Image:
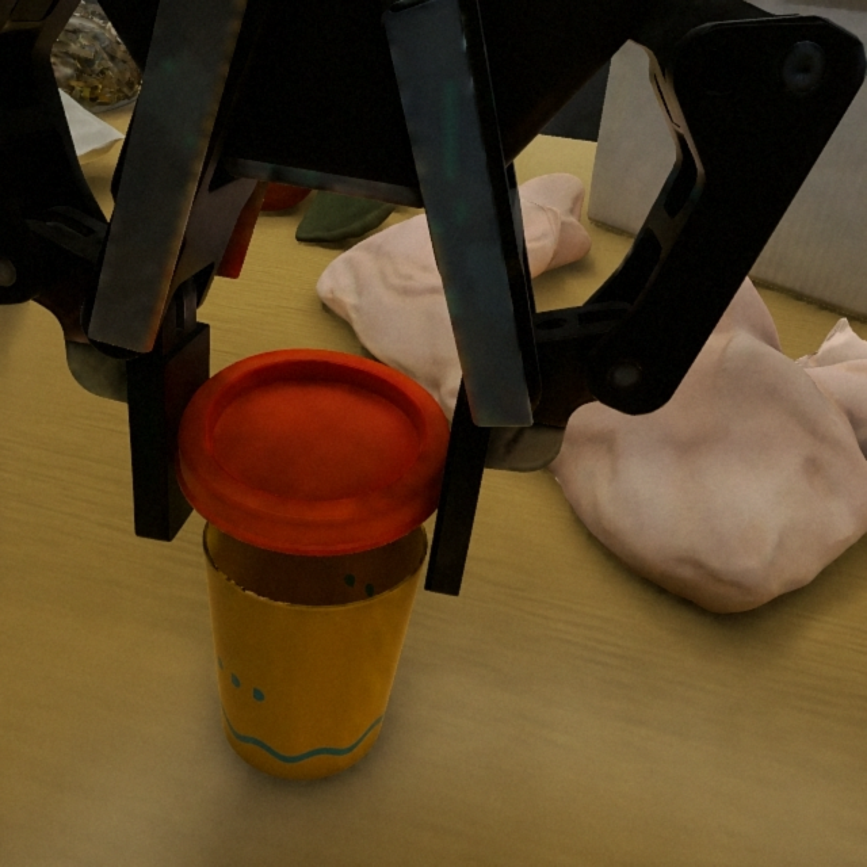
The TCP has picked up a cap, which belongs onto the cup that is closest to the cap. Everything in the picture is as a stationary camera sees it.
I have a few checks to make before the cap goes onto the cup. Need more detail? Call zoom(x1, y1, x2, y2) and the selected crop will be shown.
zoom(50, 310, 510, 770)
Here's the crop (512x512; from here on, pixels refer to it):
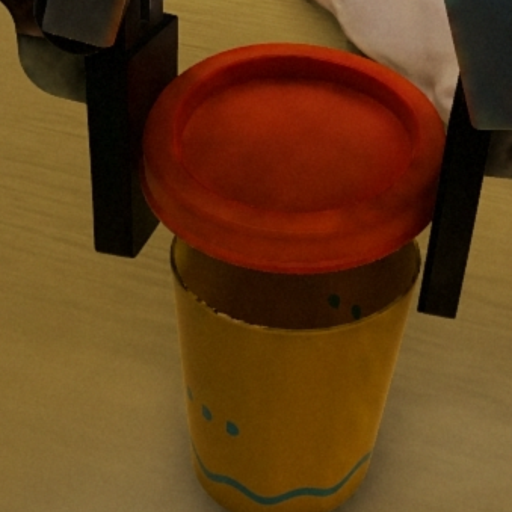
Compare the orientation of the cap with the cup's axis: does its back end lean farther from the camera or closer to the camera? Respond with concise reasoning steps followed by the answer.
Bottom at (297, 160)
10 mm back along its center line: (297, 114)
If it were straight, that would be at (298, 109)
The difference has a component of 4.8 px closer to the camera
At about 2.95 px/mm, that's 4.8 / 2.95 = 1.6 mm
Its back end leans asin(1.6 / 10) = 9° that way, so its bottom points farther from the camera
Answer: Closer
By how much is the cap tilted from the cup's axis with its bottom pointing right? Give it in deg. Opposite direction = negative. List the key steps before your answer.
Bottom at (297, 160)
10 mm back along its center line: (297, 114)
If it were straight, that would be at (298, 109)
The difference has a component of 1.5 px left
At about 6.1 px/mm, that's 1.5 / 6.1 = 0.2 mm
Its back end leans asin(0.2 / 10) = 1° that way, so its bottom points right
Answer: 1
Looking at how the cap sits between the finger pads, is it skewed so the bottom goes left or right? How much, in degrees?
2° right
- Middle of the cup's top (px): (296, 247)
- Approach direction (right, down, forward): [-0.09, 0.86, 0.51]
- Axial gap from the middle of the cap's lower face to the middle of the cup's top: 19.2 mm
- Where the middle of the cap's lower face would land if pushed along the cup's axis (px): (296, 249)
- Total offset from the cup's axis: 0.4 mm
